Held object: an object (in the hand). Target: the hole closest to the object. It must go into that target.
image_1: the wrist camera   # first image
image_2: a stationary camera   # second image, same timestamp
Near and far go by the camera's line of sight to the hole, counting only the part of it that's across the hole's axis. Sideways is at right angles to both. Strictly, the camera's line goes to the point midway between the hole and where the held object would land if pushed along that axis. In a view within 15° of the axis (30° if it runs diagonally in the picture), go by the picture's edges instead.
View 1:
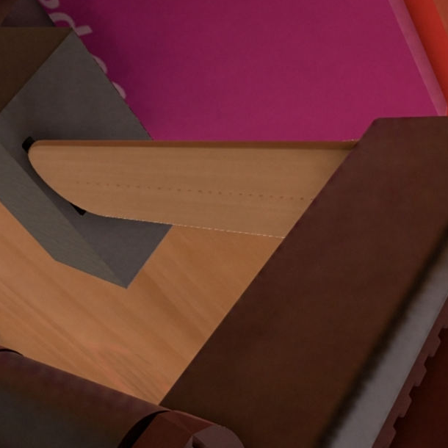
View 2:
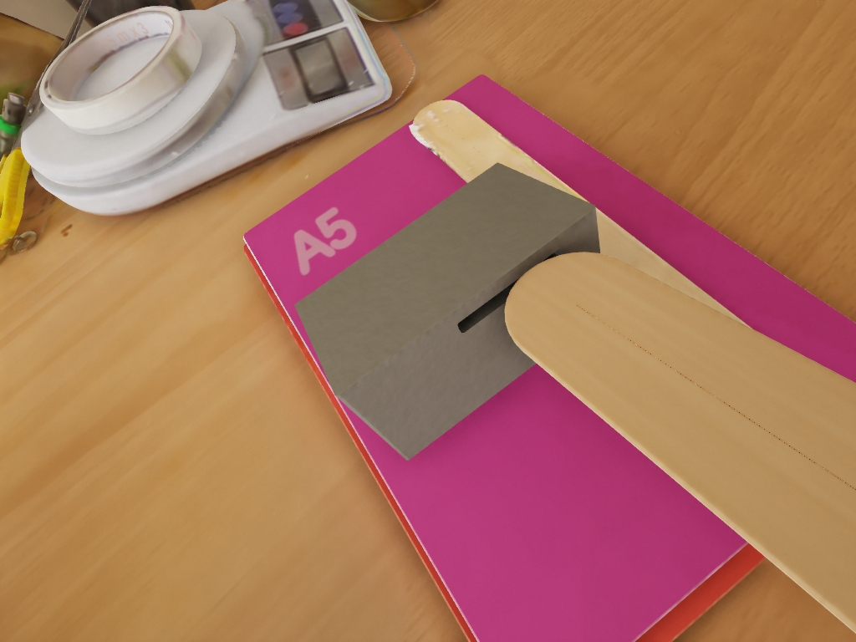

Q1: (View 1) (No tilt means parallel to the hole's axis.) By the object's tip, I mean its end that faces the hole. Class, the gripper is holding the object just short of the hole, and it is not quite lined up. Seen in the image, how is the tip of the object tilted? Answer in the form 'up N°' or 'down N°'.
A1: down 5.8°

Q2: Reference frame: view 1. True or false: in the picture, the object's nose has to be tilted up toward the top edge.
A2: True

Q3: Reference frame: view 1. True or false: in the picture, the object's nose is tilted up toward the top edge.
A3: False

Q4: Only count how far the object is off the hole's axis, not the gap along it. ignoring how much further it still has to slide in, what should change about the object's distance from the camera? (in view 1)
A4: make it farther
